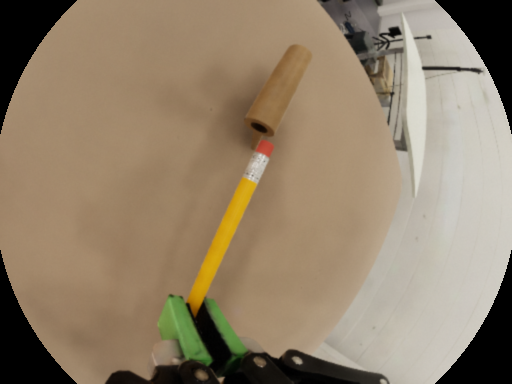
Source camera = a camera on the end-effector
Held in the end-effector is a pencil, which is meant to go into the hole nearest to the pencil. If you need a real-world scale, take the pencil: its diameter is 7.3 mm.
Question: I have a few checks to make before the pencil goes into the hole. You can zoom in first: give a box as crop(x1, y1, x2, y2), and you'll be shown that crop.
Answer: crop(210, 110, 310, 210)
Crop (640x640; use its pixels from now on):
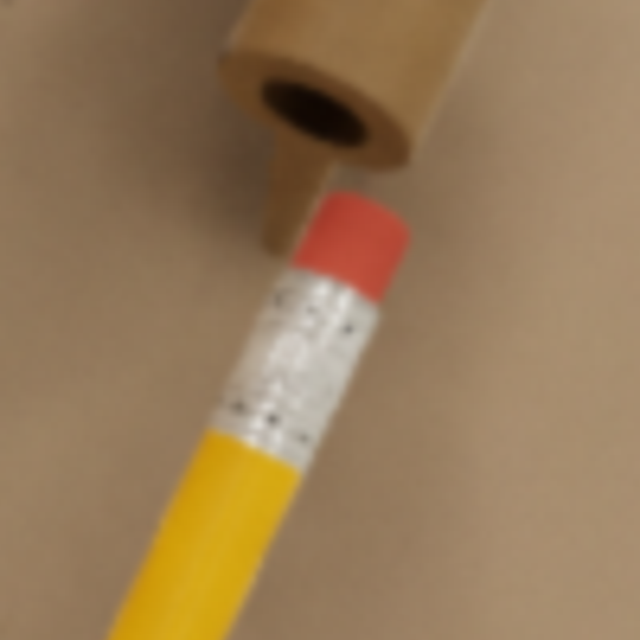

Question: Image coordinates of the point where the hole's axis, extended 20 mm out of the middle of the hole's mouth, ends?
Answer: (191, 354)

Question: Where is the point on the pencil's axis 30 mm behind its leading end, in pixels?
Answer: (178, 612)

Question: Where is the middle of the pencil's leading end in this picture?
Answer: (368, 213)

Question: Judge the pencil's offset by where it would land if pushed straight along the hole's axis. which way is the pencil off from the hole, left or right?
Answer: right

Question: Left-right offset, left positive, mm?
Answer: -7 mm

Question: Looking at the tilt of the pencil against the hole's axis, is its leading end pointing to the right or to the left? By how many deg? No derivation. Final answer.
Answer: 0°

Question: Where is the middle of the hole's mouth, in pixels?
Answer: (314, 113)

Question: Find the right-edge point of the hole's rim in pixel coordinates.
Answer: (368, 140)

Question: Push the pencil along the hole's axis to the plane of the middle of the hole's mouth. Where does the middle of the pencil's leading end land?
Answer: (406, 138)

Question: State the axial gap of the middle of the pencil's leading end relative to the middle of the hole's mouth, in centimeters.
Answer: 0.6 cm
